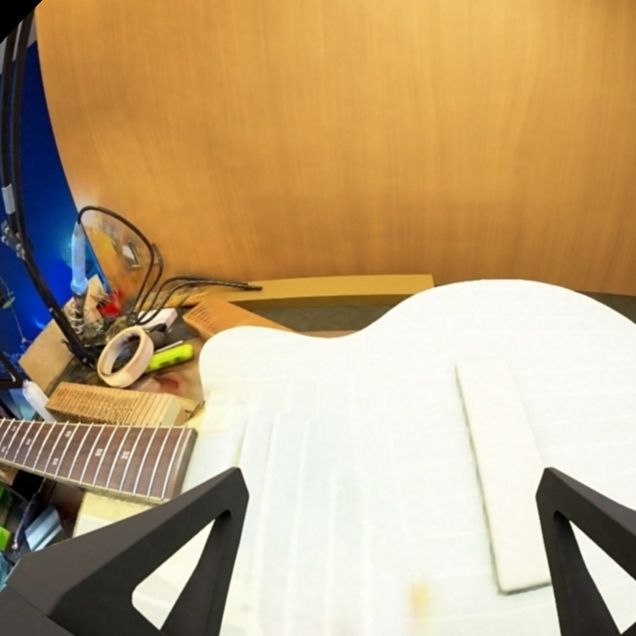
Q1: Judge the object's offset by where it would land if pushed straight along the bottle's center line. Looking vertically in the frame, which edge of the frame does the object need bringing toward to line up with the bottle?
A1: The top edge
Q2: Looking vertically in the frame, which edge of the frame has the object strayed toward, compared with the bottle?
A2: The bottom edge
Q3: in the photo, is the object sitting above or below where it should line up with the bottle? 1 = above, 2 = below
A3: 2
